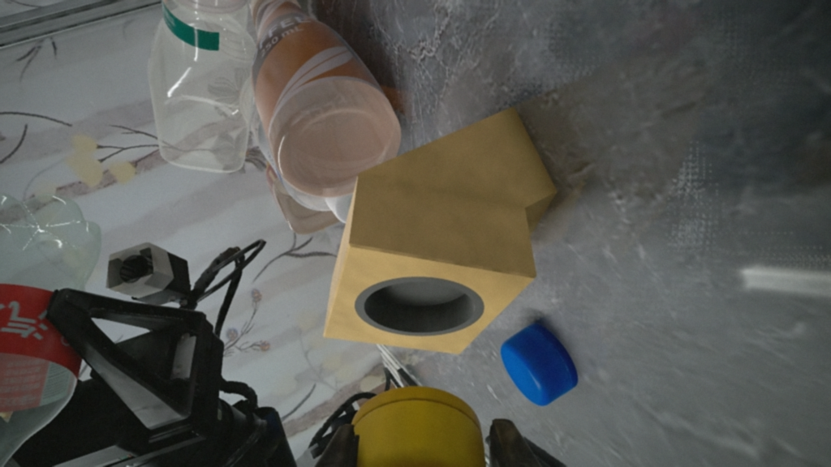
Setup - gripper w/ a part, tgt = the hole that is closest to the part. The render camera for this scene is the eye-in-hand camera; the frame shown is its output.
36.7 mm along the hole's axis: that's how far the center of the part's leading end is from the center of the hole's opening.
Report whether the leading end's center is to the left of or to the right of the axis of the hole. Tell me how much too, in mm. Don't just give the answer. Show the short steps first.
Leading end at (415, 433), hole at (419, 309)
Gap along the axis ≈ 36.7 mm
Pushed straight in, it lands at (418, 294)
Its miss has a component of 1.4 px left
Scale that way ≈ 3.42 px/mm
Offset = 1.4 / 3.42 = 0.4 mm
=> 0.4 mm left
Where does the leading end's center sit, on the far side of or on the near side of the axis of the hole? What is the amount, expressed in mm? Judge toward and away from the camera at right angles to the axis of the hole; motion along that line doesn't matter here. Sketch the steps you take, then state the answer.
Leading end at (415, 433), hole at (419, 309)
Gap along the axis ≈ 36.7 mm
Pushed straight in, it lands at (418, 294)
Its miss has a component of 15.6 px to the near side
Scale that way ≈ 1.6 px/mm
Offset = 15.6 / 1.6 = 9.8 mm
=> 9.8 mm to the near side
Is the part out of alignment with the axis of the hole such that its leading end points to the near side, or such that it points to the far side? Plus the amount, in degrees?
28 degrees to the far side
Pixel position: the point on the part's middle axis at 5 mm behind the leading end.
(415, 453)
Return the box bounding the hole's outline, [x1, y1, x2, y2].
[364, 281, 474, 332]
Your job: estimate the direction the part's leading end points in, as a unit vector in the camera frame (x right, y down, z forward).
[0.00, -0.43, 0.90]
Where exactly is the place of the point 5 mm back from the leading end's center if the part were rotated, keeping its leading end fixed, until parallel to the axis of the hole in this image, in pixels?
(415, 457)
